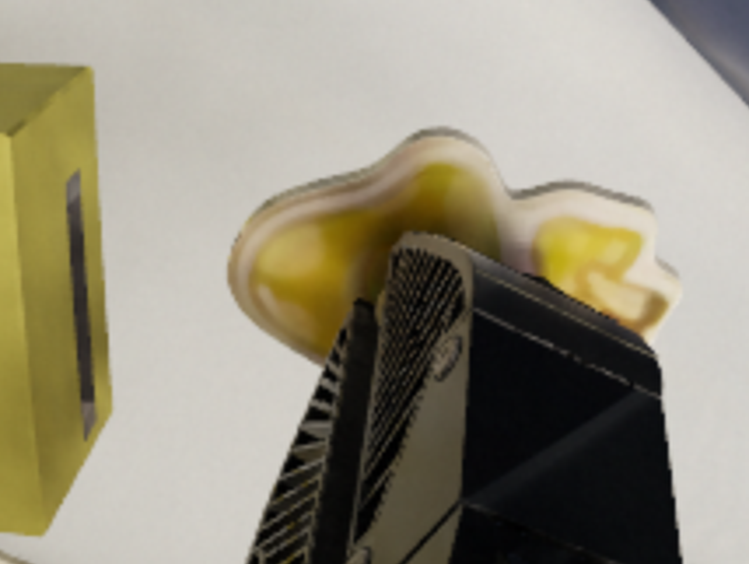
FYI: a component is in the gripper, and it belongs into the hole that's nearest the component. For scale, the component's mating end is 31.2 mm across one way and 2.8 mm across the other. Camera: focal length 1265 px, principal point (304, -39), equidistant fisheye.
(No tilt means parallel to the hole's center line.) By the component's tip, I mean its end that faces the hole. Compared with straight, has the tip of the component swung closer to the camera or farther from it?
farther
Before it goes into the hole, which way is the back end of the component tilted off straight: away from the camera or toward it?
The back end is tilted 2° toward the camera.
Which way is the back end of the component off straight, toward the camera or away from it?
Toward the camera, by 2°.
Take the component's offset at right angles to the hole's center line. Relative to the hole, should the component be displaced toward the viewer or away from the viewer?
Toward the viewer
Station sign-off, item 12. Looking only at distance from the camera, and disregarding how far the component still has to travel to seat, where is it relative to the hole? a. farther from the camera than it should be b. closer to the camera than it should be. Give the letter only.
a
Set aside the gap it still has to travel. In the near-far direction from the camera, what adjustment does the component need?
Move it nearer the camera.
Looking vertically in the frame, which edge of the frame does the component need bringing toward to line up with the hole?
The bottom edge
